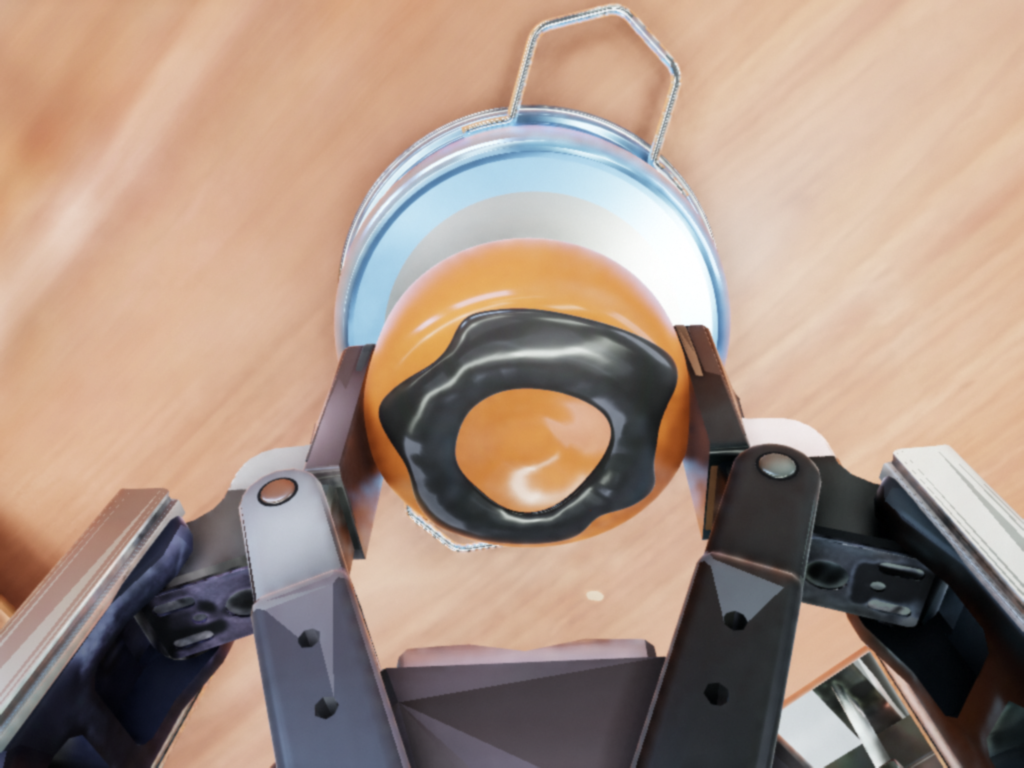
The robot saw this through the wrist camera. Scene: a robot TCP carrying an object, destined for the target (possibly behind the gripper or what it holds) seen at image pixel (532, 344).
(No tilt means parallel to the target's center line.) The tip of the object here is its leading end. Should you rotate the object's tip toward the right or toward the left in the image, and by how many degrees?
Toward the left, 2°
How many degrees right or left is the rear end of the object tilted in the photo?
2° left.
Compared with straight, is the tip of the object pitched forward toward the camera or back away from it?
The tip is pitched forward toward the camera.
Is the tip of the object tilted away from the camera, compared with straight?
No
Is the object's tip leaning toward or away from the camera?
It's leaning toward the camera.
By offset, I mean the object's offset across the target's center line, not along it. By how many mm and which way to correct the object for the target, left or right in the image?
1 mm right
